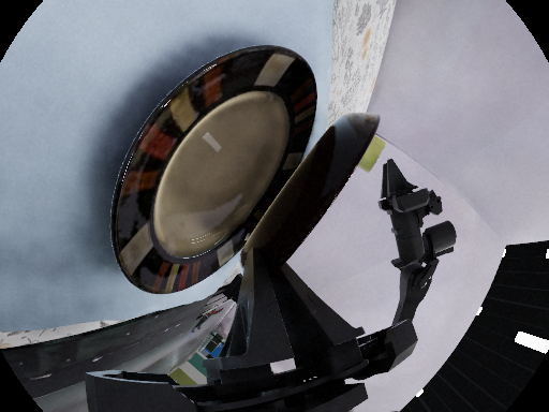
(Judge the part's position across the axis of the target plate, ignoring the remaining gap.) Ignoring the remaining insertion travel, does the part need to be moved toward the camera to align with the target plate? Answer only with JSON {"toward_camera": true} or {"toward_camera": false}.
{"toward_camera": true}

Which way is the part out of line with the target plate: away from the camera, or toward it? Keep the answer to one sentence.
It is out of line away from the camera.

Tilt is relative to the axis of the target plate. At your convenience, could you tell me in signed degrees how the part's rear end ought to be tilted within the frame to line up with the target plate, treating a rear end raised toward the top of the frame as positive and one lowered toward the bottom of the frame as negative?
+2°

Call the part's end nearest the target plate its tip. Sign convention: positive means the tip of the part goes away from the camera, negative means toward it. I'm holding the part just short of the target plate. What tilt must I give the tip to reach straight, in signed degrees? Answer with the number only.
12

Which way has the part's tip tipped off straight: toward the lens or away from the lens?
Toward the lens, by 12°.

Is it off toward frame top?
Yes
